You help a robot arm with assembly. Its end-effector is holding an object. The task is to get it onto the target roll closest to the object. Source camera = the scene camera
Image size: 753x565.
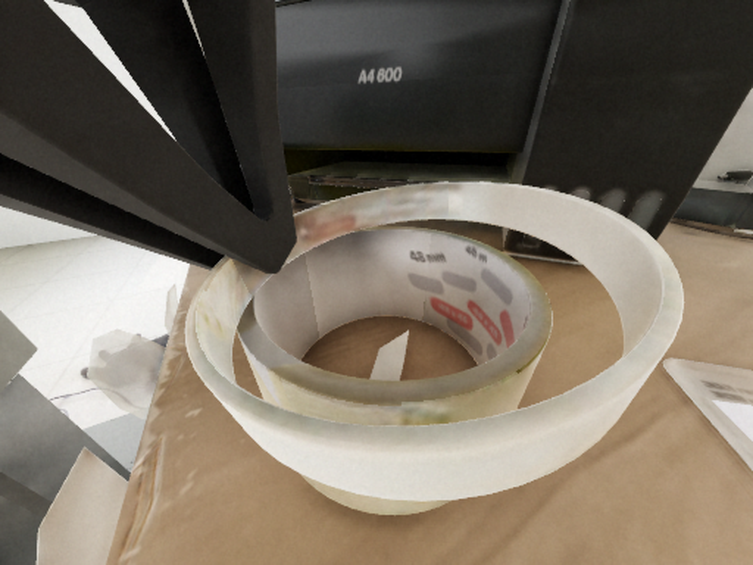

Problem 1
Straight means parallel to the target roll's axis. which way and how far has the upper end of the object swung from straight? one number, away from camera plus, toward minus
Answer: -3°
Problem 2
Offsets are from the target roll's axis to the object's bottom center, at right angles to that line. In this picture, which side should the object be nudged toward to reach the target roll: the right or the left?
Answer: It should be nudged toward the left.
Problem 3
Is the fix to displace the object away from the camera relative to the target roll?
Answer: Yes
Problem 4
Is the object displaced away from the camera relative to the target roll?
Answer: No
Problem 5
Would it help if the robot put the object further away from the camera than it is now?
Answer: Yes
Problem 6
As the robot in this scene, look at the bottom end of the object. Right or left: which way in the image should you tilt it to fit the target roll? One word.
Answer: left
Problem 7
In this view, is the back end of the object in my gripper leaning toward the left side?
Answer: Yes
